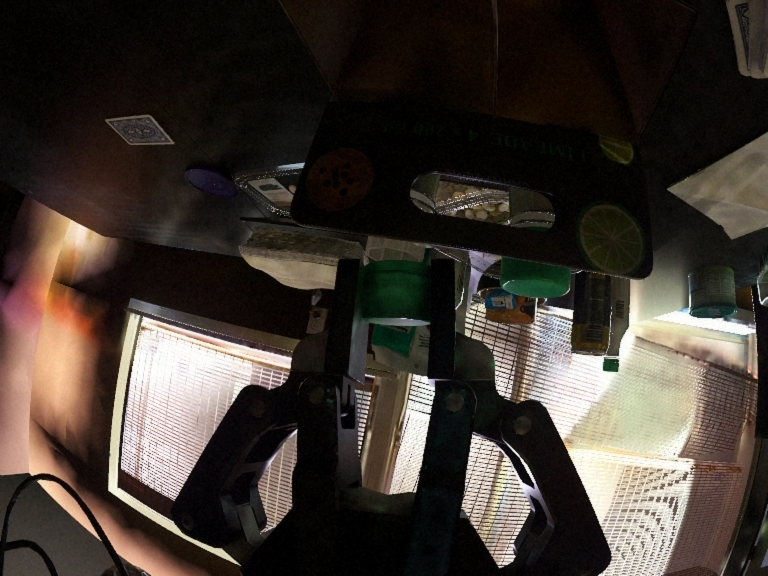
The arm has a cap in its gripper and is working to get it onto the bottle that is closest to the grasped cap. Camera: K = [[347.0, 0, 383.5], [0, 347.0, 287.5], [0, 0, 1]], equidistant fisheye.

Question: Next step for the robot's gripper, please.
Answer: Swing the cap's rear end 8° to the left, pivoting on its leading end. Move the cap 3.0 mm to the left and 1.6 mm toward the viewer. Then push it straight on.
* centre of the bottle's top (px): x=393, y=257
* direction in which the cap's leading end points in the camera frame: [0.05, -0.98, 0.21]
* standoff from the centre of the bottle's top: 3.5 mm
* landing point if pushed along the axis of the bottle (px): x=401, y=260
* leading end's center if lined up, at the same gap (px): x=391, y=267
